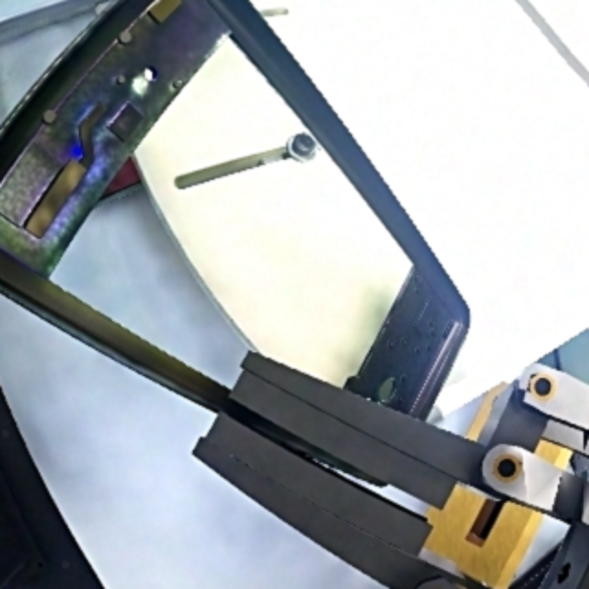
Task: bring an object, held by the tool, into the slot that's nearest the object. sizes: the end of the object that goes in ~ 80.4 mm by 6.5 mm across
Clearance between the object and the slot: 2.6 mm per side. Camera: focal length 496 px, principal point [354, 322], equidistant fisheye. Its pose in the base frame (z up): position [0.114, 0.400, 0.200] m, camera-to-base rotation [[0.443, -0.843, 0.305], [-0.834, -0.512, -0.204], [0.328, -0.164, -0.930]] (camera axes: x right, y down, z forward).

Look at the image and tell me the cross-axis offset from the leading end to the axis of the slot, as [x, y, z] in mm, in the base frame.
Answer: [3.5, 2.1, -3.1]
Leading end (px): [429, 400]
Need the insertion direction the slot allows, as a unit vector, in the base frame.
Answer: [0.00, -0.83, -0.56]
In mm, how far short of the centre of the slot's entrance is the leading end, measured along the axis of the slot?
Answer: Unclear from this far: roughly 109 to 143 mm. A closer look would settle it.
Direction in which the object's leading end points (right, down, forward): [0.49, 0.46, 0.74]
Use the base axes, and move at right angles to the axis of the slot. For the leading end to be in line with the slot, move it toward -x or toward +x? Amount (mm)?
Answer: 3 mm +x
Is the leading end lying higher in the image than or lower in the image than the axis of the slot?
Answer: Lower
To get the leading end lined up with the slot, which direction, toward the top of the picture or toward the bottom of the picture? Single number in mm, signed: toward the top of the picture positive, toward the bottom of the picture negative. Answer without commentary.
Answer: 5
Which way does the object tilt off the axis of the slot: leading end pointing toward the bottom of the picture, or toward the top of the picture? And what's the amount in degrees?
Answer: 4° up
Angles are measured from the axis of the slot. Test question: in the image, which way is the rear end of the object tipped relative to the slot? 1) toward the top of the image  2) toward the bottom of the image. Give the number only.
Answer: 2
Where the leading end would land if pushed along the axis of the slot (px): [510, 482]
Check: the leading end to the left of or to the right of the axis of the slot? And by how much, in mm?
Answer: 1 mm right
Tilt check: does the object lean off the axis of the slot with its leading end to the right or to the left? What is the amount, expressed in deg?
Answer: 1° left
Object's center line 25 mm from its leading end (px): [404, 377]
